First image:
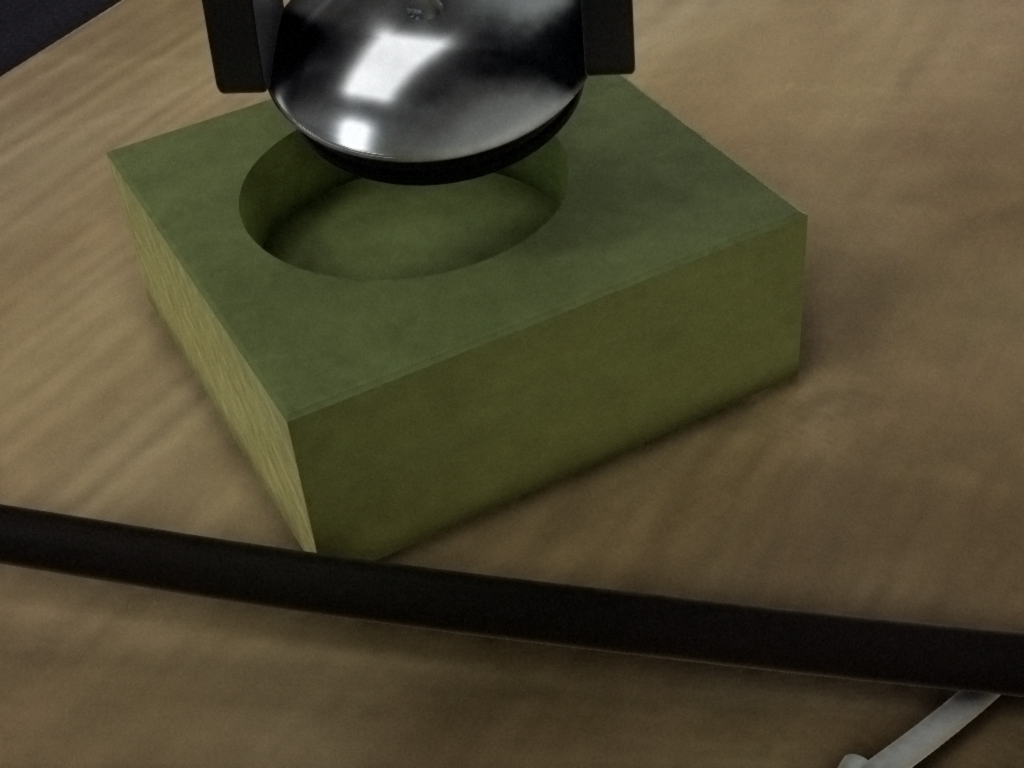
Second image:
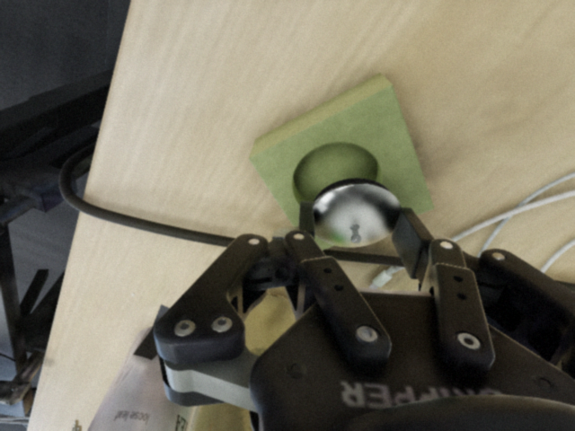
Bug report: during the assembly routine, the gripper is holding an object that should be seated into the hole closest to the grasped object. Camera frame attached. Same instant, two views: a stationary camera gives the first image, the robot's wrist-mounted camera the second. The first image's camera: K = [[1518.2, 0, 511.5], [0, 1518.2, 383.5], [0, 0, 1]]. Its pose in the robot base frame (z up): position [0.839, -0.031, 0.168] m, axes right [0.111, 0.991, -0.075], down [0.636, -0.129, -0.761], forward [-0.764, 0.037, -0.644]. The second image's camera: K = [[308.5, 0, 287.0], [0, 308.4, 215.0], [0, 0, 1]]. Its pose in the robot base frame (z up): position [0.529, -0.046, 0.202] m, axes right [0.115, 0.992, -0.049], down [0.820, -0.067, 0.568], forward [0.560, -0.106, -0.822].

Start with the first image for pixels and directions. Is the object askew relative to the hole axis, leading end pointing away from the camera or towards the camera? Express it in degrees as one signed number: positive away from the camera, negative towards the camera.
+12

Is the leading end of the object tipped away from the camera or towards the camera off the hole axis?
away

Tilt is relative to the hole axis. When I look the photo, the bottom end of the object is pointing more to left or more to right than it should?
right

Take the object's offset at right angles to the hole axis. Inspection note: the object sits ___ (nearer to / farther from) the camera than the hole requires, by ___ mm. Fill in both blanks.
Nearer to, 5.2 mm

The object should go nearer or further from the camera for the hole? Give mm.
Further, 5.2 mm.
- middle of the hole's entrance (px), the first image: [404, 180]
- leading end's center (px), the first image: [436, 80]
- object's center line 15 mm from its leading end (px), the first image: [424, 2]
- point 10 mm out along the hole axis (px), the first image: [397, 128]
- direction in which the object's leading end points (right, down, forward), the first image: [0.08, 0.61, 0.79]
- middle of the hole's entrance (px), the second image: [336, 184]
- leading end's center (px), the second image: [352, 209]
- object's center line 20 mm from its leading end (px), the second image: [355, 236]
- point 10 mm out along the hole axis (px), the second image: [338, 192]
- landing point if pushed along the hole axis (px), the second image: [348, 191]
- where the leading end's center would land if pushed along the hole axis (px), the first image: [449, 192]

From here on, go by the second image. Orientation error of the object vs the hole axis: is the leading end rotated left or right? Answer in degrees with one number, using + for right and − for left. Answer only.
+3

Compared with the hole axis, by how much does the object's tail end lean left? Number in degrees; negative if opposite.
+3
